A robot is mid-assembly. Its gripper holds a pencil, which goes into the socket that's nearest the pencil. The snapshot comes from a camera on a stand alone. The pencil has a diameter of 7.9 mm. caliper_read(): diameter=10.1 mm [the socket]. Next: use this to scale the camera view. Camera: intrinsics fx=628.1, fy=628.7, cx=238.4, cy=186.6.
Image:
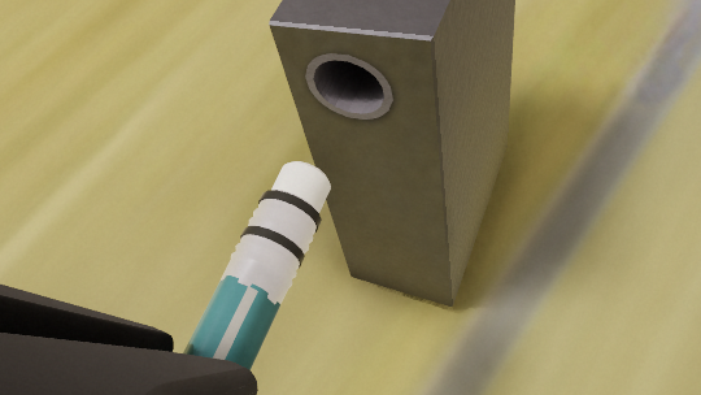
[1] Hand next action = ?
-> Tilt the pencil's rear end 3° toward the camera, pivoting on its leading end. Then push it straight in.
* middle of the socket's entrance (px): (348, 88)
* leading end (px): (308, 174)
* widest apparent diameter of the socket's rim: 75 px
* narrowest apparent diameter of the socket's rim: 47 px
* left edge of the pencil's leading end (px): (284, 162)
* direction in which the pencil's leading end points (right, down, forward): [0.44, -0.81, 0.39]
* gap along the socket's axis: 14.9 mm
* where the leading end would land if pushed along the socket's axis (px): (351, 89)
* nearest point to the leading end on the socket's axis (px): (304, 172)
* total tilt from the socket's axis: 3°
